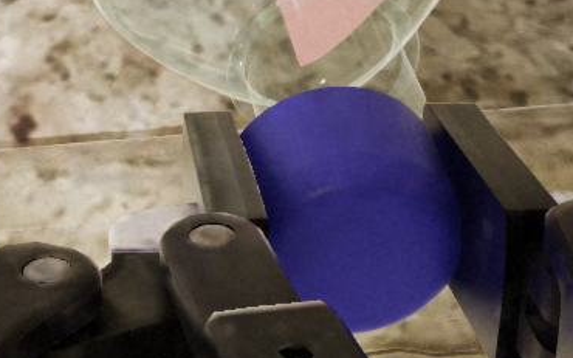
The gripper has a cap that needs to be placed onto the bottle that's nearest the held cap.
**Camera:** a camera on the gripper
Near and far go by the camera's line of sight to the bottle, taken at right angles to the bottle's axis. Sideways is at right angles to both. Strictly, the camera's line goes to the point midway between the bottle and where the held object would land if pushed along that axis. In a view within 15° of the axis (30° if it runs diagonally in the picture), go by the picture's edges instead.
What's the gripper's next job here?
Tilt the cap's back end 8.4 degrees away from the camera, pivoting on its leading end. Shift the cap 4.6 mm right. Then push it straight on.
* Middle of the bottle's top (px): [345, 125]
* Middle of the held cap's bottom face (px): [329, 173]
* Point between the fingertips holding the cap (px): [324, 165]
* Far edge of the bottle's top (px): [363, 178]
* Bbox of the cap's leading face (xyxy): [223, 85, 434, 253]
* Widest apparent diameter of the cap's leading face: 214 px
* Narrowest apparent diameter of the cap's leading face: 165 px
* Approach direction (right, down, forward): [-0.09, -0.63, 0.77]
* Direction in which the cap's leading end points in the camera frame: [-0.02, -0.52, 0.85]
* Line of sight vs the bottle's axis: 45.5 degrees
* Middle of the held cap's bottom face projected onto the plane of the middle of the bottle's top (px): [315, 133]
